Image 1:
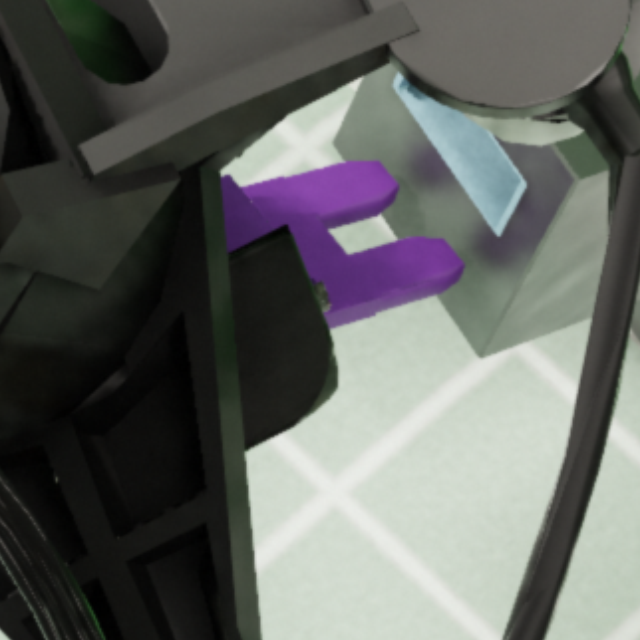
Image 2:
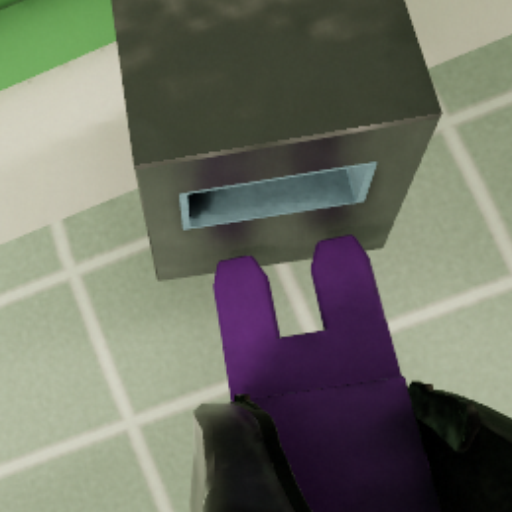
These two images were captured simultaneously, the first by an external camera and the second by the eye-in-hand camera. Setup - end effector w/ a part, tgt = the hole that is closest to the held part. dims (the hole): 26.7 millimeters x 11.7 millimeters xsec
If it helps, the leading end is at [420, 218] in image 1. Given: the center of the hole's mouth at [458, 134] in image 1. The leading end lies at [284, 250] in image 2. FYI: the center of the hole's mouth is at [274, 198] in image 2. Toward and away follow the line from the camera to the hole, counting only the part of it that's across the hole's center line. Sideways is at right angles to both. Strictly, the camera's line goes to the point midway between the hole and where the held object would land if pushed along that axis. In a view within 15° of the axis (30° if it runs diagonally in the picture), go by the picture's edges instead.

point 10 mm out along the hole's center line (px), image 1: [402, 152]
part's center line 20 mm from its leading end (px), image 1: [309, 250]
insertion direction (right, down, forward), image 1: [0.78, -0.28, 0.56]
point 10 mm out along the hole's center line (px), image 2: [286, 255]
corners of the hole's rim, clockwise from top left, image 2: [187, 194], [368, 164], [356, 201], [190, 227]
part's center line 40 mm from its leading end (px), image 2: [333, 481]
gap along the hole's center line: 2.1 mm
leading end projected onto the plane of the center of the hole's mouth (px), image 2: [282, 240]
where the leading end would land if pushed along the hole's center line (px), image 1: [431, 214]
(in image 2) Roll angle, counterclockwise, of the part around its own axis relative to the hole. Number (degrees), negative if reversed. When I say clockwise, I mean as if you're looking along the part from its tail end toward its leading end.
8.1
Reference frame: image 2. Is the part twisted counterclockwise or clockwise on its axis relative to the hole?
counterclockwise
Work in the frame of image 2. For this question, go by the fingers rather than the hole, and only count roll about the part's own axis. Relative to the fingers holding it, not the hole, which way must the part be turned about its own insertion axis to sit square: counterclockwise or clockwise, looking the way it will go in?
Clockwise
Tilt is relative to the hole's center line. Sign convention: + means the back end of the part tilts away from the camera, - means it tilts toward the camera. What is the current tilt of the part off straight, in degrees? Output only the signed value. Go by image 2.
-3.9
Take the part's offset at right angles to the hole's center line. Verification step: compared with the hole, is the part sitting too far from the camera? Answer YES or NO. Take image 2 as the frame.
YES
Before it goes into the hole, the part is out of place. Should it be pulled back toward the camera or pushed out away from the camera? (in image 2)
Pulled back
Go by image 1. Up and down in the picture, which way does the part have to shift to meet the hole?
Up
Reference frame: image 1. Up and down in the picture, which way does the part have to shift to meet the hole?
Up
